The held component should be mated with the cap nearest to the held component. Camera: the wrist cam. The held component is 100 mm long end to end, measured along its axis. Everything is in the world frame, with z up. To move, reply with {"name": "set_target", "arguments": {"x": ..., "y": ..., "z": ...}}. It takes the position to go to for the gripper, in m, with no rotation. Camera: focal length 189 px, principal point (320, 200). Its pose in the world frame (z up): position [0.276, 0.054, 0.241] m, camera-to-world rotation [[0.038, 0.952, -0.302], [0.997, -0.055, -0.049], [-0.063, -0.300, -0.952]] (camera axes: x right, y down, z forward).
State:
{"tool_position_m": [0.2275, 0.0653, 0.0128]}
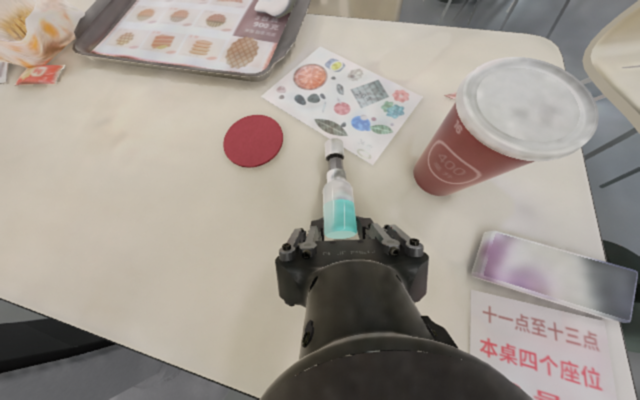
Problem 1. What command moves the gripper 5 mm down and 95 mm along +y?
{"name": "set_target", "arguments": {"x": 0.2275, "y": 0.1603, "z": 0.0078}}
